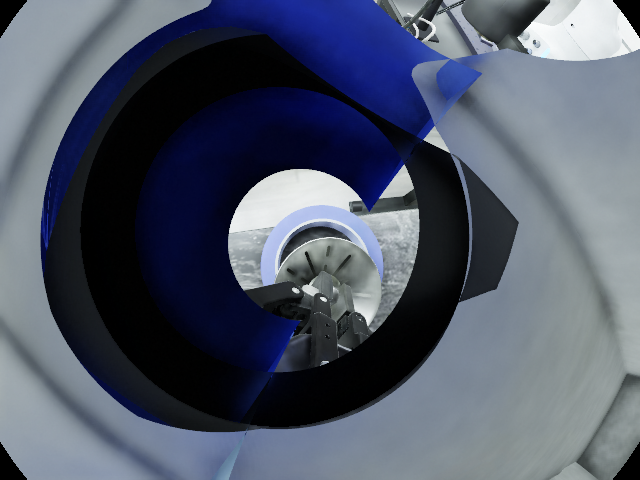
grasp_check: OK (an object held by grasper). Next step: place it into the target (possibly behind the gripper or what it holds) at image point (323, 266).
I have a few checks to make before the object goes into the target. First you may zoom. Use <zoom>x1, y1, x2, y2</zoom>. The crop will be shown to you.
<zoom>220, 220, 460, 460</zoom>
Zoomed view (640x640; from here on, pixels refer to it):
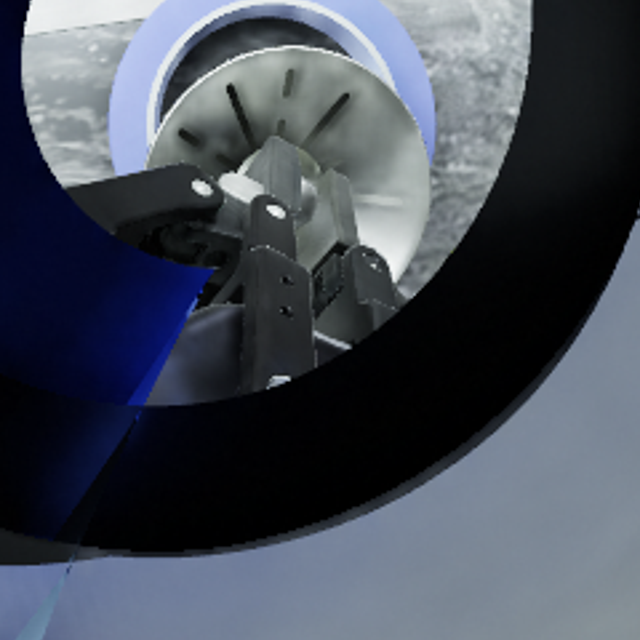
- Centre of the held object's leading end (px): (278, 189)
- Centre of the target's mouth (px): (276, 124)
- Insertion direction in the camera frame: [-0.09, 0.11, 0.99]
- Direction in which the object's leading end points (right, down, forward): [-0.24, 0.03, 0.97]
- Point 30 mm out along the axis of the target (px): (287, 122)

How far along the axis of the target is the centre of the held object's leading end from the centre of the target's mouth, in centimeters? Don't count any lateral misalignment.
Unclear from nearly end-on: roughly 0.60 to 2.90 cm. A side view would settle it.

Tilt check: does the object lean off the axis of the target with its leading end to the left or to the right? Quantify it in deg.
Unclear from this view: somewhere between 37° left and 2° left. A closer look or another angle would help.

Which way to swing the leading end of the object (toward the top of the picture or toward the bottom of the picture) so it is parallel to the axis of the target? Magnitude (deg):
Hard to tell from this view: probably between 19° up and 16° down. I'd look again from closer, or from another side.

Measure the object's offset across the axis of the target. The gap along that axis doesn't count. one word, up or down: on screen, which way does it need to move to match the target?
up
